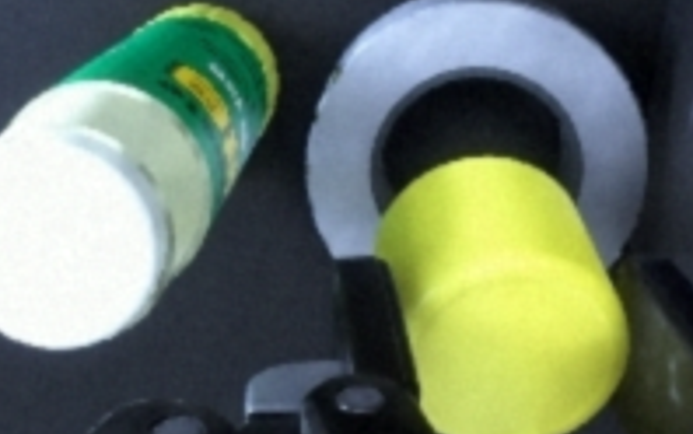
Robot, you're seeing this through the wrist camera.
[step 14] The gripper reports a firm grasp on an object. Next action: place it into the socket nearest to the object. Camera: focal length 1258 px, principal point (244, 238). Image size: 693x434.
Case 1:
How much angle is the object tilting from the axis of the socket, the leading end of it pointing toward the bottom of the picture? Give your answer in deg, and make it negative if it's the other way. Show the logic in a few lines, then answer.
Leading end at (477, 250)
20 mm back along its center line: (500, 322)
If it were straight, that would be at (485, 294)
The difference has a component of 28.4 px toward the bottom of the picture
At about 7.0 px/mm, that's 28.4 / 7.0 = 4.1 mm
Its tail end leans asin(4.1 / 20) = 12° that way, so its leading end points toward the top of the picture
So: -12
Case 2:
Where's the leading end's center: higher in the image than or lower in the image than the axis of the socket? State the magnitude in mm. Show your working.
Leading end at (477, 250), socket at (475, 171)
Gap along the axis ≈ 37.9 mm
Pushed straight in, it lands at (466, 186)
Its miss has a component of 14.8 px toward the bottom of the picture
Scale that way ≈ 5.48 px/mm
Offset = 14.8 / 5.48 = 2.7 mm
So: Lower, 2.7 mm
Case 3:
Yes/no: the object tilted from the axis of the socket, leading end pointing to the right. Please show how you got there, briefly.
Leading end at (477, 250)
20 mm back along its center line: (500, 322)
If it were straight, that would be at (485, 294)
The difference has a component of 17.5 px to the right
At about 7.56 px/mm, that's 17.5 / 7.56 = 2.3 mm
Its tail end leans asin(2.3 / 20) = 7° that way, so its leading end points to the left
So: No
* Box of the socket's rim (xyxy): [380, 77, 572, 261]
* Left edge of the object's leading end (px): (374, 251)
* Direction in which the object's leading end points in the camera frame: [0.01, -0.48, 0.88]
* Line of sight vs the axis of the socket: 14 degrees
